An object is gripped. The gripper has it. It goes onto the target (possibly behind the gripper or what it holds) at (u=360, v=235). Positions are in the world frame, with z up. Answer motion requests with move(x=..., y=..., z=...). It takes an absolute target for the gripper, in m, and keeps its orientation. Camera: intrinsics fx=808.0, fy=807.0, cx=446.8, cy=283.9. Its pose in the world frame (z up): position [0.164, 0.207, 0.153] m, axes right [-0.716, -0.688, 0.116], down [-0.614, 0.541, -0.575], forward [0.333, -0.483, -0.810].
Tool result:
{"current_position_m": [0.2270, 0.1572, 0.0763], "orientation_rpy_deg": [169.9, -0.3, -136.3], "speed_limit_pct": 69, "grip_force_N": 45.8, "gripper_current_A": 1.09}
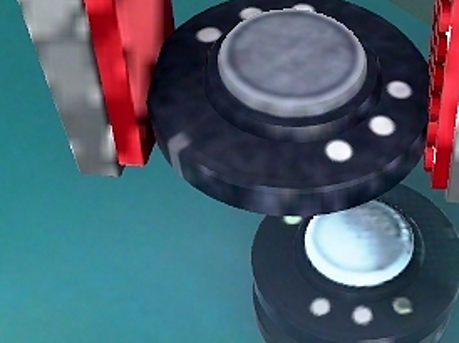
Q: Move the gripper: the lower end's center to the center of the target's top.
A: move(x=0.2232, y=0.1480, z=0.0462)

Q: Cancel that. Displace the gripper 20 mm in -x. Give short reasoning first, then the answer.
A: Now at [0.2270, 0.1572, 0.0763]
Move by [-0.0200, 0.0000, 0.0000]
x: 0.2270 - 0.0200 = 0.2070
y: 0.1572 + 0.0000 = 0.1572
z: 0.0763 + 0.0000 = 0.0763
Answer: move(x=0.2070, y=0.1572, z=0.0763)
